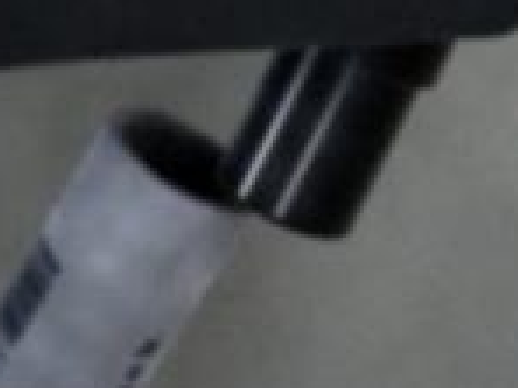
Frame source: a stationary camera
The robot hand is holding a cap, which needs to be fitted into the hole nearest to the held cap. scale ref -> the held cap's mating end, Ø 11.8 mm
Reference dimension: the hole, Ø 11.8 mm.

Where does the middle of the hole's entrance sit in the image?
[187, 157]
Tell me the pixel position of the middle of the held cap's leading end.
[282, 206]
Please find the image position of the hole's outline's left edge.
[123, 117]
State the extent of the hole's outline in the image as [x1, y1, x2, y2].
[121, 112, 252, 204]
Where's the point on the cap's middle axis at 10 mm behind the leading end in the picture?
[335, 96]
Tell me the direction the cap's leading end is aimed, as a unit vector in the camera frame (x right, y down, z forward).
[-0.42, 0.89, 0.18]
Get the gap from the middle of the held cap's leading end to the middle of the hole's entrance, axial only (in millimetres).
1 mm
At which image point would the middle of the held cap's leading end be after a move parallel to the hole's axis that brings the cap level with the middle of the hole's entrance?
[275, 217]
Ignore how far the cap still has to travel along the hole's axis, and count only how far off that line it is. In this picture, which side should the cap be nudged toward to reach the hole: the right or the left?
It should be nudged toward the left.
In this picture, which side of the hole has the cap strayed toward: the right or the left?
It has strayed toward the right.
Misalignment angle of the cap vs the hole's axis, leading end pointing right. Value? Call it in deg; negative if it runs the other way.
6.9
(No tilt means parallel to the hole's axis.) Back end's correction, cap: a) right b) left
a
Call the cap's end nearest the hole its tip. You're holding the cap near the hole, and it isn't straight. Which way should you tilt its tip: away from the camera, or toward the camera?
away
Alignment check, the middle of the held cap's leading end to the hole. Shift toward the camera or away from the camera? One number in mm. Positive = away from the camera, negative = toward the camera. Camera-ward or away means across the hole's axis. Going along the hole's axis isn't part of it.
1
